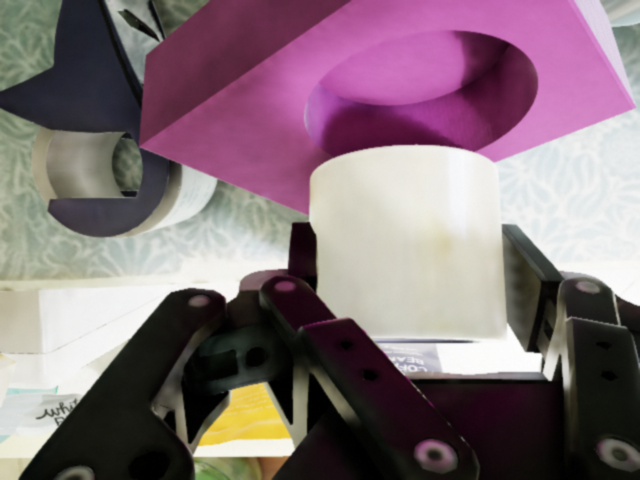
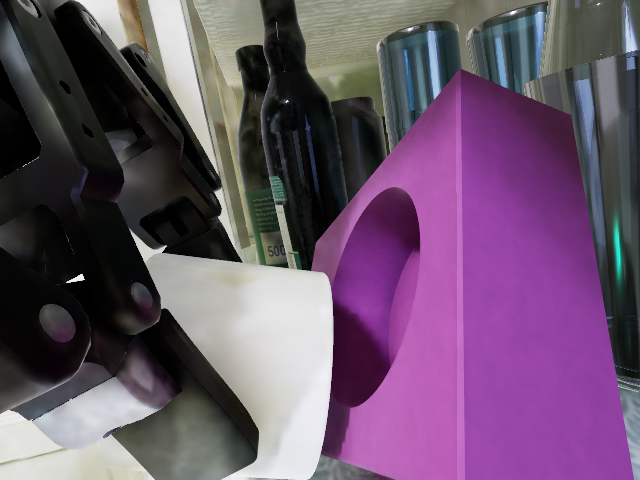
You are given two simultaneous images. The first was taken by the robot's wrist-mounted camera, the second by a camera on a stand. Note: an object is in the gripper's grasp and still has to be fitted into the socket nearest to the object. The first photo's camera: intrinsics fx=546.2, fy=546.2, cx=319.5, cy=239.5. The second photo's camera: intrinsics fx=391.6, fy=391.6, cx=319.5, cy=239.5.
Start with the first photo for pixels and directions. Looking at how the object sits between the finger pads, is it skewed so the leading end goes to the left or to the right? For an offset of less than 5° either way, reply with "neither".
neither
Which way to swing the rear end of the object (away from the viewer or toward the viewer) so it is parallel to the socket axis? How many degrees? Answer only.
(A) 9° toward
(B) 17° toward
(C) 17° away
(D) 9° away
A
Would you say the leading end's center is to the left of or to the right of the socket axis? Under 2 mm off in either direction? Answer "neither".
Left
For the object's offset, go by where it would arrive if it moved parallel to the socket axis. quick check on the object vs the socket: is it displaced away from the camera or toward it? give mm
away from the camera, 27 mm
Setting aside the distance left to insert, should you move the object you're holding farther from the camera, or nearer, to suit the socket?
Nearer
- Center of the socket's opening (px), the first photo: (418, 112)
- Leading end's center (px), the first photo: (401, 177)
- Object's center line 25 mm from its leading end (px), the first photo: (403, 256)
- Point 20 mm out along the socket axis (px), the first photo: (427, 179)
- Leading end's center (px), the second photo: (316, 368)
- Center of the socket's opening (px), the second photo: (362, 291)
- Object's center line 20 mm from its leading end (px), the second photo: (248, 362)
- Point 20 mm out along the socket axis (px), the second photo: (294, 274)
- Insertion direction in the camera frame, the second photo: [0.94, 0.26, 0.22]
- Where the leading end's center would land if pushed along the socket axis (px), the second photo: (330, 371)
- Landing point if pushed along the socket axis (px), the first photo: (400, 164)
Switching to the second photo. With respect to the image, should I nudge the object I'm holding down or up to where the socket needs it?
up
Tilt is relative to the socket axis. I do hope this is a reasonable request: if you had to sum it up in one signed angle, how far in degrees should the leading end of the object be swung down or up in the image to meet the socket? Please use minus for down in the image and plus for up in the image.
-7°
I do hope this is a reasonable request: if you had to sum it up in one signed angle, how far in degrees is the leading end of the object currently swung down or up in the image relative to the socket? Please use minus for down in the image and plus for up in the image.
+7°
